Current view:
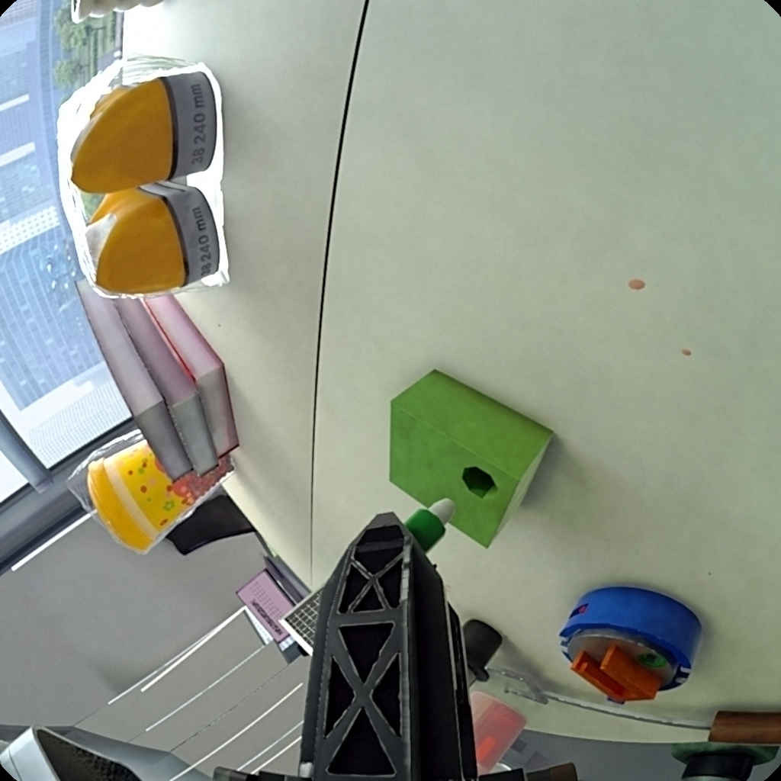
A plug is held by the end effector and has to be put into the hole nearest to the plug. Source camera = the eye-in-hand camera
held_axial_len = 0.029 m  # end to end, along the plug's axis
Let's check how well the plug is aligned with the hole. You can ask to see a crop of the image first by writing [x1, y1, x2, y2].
[390, 410, 540, 560]
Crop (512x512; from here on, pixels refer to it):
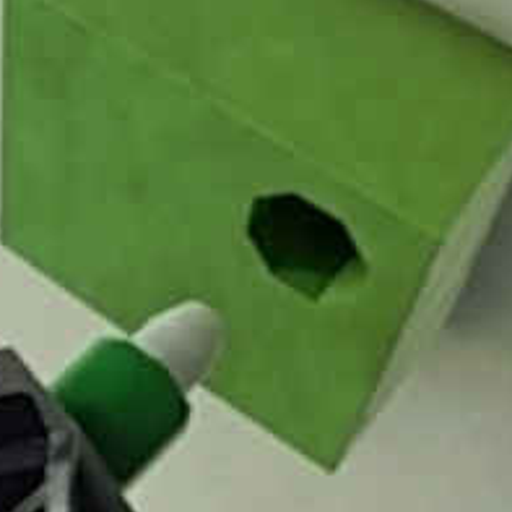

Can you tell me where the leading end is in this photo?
(206, 319)

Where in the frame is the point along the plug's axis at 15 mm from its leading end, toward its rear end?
(99, 426)

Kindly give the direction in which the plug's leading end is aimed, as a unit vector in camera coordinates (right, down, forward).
[0.70, -0.47, 0.54]

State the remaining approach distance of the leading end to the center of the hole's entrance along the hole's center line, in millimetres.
11.3 mm

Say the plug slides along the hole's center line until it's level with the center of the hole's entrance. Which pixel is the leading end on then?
(274, 245)

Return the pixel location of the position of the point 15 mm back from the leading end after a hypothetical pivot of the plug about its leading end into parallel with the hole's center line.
(104, 428)

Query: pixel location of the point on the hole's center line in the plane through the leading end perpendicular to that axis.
(238, 326)

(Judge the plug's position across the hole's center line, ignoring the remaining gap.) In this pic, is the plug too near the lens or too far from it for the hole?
Too far

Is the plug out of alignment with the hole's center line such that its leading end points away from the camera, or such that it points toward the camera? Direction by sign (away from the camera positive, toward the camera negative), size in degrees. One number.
-2

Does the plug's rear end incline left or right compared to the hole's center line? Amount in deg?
Left, 2 deg

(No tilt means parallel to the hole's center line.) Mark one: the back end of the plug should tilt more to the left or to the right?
right

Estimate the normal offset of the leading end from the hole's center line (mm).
3.8 mm
